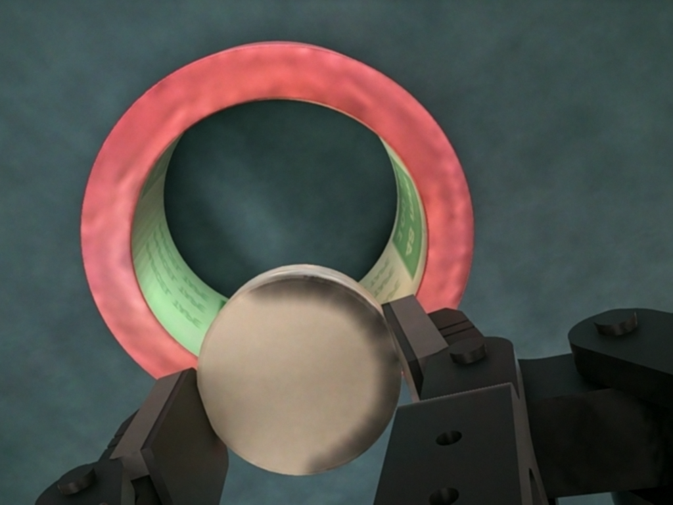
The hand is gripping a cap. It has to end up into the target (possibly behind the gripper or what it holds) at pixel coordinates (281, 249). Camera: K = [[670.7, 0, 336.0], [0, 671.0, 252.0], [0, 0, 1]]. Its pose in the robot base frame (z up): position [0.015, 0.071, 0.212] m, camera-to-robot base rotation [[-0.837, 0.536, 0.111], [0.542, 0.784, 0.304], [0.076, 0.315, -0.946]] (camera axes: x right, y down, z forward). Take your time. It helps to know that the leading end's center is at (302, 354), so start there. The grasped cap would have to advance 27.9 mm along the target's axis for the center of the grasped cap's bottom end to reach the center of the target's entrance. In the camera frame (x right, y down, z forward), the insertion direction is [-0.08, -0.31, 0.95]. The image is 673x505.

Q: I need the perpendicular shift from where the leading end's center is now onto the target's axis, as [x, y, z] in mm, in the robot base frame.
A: [-4.8, -15.3, 0.0]

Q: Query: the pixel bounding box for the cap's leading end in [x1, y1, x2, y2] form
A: [212, 264, 393, 442]

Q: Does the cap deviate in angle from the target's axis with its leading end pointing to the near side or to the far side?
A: far side

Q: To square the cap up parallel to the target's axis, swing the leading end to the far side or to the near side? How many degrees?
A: 13° to the near side

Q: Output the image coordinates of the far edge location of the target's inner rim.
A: (286, 382)

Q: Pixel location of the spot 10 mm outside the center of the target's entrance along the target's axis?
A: (281, 262)

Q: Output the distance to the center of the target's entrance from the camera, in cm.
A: 17.1 cm

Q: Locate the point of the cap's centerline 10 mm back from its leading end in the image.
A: (301, 366)

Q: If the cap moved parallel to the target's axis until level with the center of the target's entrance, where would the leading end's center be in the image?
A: (299, 305)

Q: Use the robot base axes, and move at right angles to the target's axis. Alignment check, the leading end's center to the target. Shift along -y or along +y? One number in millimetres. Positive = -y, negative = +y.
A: +15.3

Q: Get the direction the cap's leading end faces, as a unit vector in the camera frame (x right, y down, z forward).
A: [-0.01, -0.10, 0.99]

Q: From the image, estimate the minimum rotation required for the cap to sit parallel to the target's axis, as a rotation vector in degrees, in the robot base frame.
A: [-12, 4, 0]

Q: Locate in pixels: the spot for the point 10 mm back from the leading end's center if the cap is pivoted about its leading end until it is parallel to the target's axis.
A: (304, 376)

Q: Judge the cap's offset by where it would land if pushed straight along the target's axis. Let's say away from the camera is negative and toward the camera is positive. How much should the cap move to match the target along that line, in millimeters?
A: +15.5 mm

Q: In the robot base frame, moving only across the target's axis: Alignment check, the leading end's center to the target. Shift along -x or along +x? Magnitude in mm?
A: 4.8 mm -x
